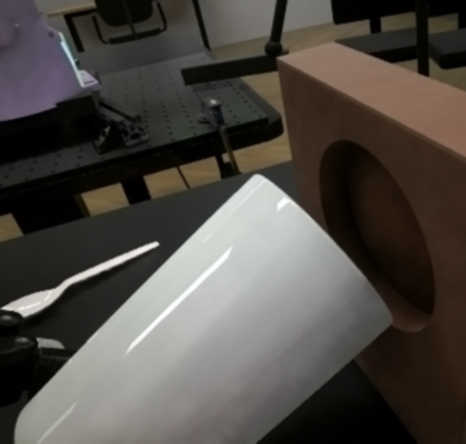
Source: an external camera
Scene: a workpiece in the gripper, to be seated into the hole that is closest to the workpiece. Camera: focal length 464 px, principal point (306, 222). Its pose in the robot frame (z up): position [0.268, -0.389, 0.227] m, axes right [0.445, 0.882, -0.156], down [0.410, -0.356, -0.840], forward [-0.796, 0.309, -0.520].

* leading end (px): (322, 247)
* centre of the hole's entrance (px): (368, 237)
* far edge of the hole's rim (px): (336, 250)
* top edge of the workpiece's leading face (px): (255, 175)
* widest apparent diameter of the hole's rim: 207 px
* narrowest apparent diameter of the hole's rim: 86 px
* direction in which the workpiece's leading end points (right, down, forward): [0.73, -0.67, 0.13]
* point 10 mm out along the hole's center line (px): (348, 246)
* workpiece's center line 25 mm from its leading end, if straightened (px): (269, 270)
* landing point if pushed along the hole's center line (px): (358, 232)
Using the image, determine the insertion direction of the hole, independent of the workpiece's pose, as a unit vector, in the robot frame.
[0.00, 1.00, 0.00]
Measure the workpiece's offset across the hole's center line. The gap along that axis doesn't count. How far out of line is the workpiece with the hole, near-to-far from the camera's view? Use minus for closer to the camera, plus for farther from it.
+7 mm
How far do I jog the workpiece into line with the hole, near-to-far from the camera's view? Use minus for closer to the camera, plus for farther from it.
-7 mm
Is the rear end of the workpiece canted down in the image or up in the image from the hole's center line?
down
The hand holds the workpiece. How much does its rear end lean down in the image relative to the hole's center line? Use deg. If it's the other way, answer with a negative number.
20
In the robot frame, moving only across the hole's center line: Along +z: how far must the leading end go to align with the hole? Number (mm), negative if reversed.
1
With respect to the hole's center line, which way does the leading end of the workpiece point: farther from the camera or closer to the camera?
closer
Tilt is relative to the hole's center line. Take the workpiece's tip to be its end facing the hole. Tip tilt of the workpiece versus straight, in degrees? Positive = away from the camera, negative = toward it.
-12°
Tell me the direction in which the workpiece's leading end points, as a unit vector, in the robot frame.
[-0.05, 0.92, 0.39]
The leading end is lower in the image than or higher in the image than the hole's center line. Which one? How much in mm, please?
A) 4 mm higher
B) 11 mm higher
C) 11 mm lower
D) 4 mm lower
A
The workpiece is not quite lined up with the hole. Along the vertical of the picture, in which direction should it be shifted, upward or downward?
Downward
